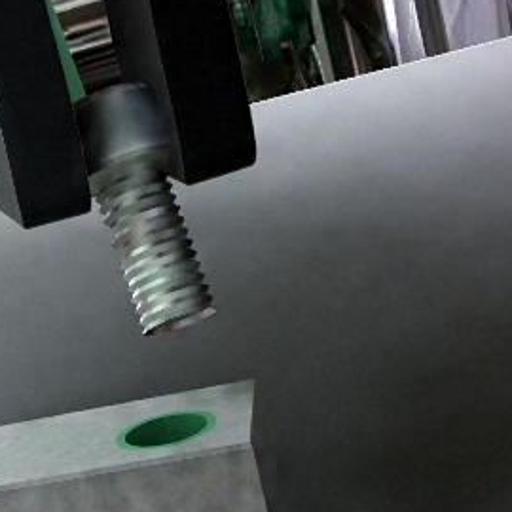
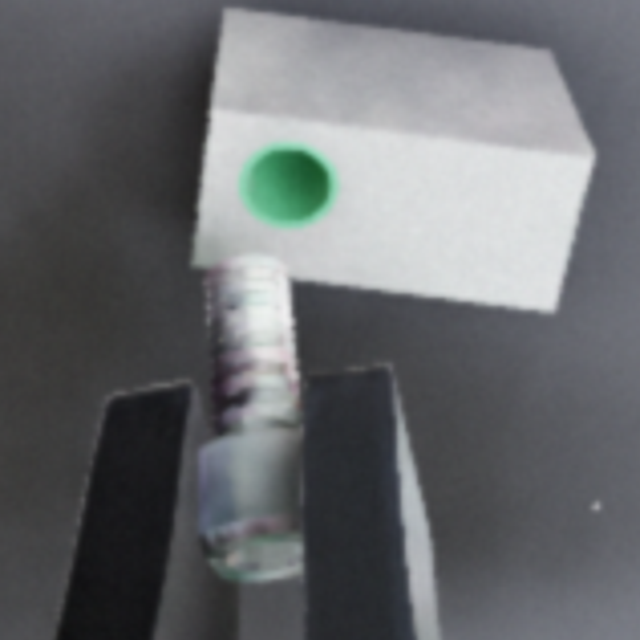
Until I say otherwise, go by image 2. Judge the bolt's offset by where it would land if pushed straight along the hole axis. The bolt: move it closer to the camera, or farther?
Closer
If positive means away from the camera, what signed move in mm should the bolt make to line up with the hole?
-4 mm
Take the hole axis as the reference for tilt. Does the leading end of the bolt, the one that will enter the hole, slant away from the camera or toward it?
toward
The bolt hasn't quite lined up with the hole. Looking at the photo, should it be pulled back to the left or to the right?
It should be pulled back to the right.
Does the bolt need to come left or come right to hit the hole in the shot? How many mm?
Right, 4 mm
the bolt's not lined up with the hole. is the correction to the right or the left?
to the right
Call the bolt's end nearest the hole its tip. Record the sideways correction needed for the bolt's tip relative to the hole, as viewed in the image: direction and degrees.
Right, 7°
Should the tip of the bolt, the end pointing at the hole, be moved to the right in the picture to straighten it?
Yes
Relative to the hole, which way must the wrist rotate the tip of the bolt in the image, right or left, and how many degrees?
Right, 7 degrees
